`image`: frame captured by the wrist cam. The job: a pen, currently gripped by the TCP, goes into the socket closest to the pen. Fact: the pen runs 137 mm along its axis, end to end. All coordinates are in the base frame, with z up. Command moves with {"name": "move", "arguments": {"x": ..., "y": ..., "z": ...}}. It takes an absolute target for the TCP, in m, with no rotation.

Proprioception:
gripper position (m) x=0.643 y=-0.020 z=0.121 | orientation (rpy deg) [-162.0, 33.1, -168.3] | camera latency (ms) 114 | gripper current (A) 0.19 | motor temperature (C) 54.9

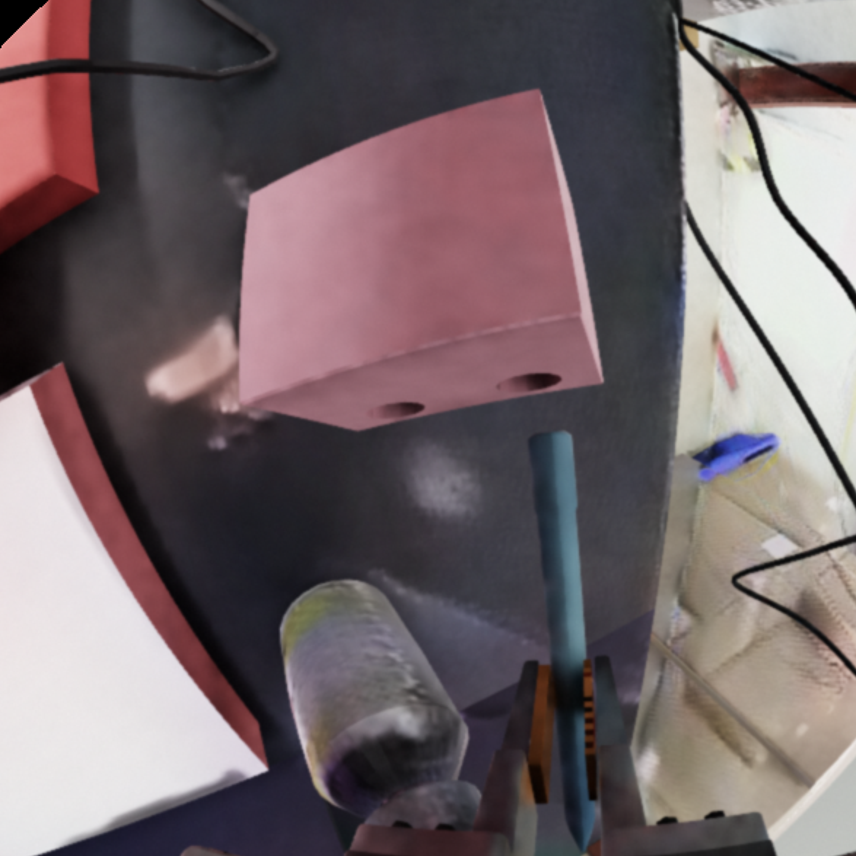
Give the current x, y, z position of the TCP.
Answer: x=0.643 y=-0.020 z=0.121
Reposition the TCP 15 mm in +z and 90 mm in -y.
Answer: {"name": "move", "arguments": {"x": 0.643, "y": -0.110, "z": 0.136}}
